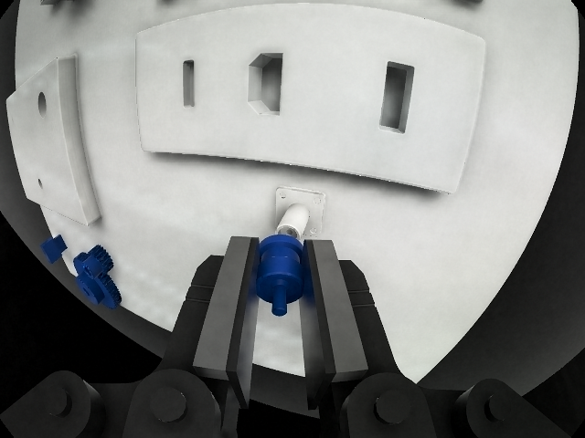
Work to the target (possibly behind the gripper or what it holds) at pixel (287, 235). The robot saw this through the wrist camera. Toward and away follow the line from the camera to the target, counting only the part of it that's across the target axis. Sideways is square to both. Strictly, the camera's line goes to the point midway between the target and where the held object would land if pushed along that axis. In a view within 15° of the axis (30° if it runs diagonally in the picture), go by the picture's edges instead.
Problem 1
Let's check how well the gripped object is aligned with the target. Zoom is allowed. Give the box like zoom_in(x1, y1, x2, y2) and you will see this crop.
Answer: zoom_in(210, 200, 370, 360)
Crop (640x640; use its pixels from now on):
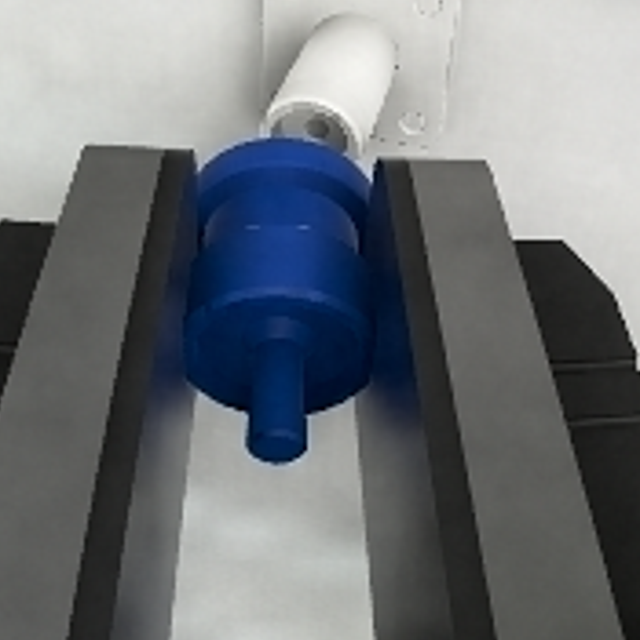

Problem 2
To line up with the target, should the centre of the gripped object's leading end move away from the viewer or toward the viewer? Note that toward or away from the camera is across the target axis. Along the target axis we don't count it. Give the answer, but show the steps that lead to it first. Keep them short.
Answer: Leading end at x=281, y=209, target at x=309, y=143
Gap along the axis ≈ 6.1 mm
Pushed straight on, it lands at x=303, y=163
Its miss has a component of 21.2 px away from the viewer
Scale that way ≈ 10.06 px/mm
Offset = 21.2 / 10.06 = 2.1 mm
So: Toward

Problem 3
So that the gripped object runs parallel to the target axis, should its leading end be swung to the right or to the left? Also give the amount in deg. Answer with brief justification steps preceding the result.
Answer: Leading end at x=281, y=209
20 mm back along its center line: x=277, y=428
If it were straight, that would be at x=187, y=405
The difference has a component of 90.6 px to the right
At about 16.86 px/mm, that's 90.6 / 16.86 = 5.4 mm
Its rear end leans asin(5.4 / 20) = 16° that way, so its leading end points to the left
So: Right, 16°
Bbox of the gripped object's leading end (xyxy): [186, 133, 377, 275]
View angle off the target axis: 37°
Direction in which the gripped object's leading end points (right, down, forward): [-0.02, -0.56, 0.83]
